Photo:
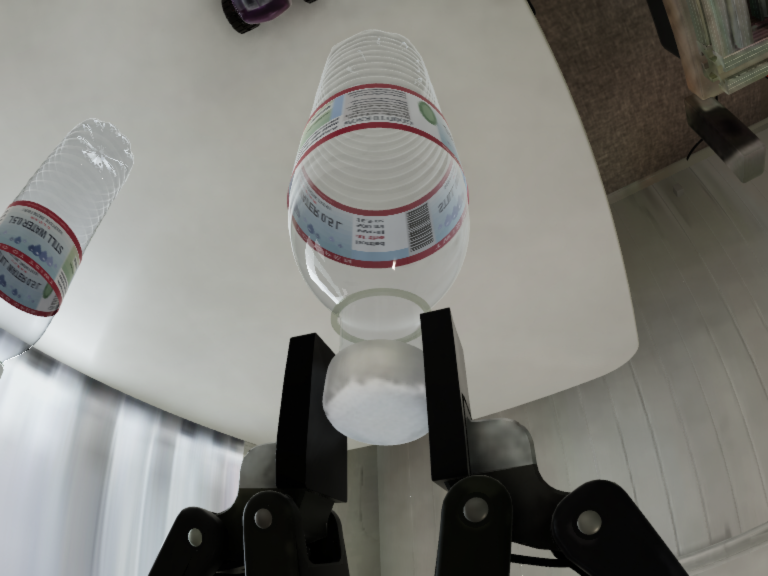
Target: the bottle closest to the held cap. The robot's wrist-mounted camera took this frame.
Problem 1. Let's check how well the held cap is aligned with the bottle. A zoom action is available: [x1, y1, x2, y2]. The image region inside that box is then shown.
[290, 290, 450, 450]
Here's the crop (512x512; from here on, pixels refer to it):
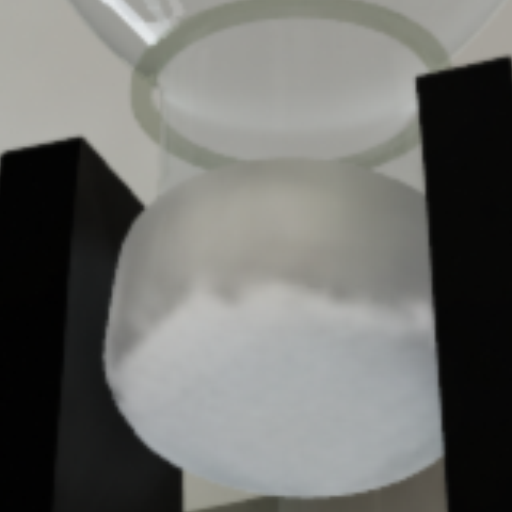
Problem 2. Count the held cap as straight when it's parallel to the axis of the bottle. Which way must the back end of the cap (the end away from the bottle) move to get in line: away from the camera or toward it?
Away from the camera
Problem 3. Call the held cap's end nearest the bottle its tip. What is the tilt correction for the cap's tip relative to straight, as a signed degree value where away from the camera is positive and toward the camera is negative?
-16°
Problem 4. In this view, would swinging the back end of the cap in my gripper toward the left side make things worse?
Yes
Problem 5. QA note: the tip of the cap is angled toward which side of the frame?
Right
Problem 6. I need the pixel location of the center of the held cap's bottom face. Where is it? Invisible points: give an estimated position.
(300, 286)
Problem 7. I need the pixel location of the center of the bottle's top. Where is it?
(297, 205)
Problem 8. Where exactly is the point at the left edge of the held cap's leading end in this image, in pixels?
(120, 279)
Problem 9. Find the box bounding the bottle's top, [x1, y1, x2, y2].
[157, 131, 435, 266]
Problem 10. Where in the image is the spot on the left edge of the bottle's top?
(157, 209)
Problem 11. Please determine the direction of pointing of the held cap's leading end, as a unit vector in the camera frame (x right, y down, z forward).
[0.05, -0.58, 0.82]
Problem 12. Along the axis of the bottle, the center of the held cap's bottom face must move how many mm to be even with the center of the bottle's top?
7 mm
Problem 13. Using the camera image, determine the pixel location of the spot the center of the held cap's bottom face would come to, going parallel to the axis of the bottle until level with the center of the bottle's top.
(297, 205)
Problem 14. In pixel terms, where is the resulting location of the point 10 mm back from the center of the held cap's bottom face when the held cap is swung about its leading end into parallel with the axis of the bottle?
(304, 406)
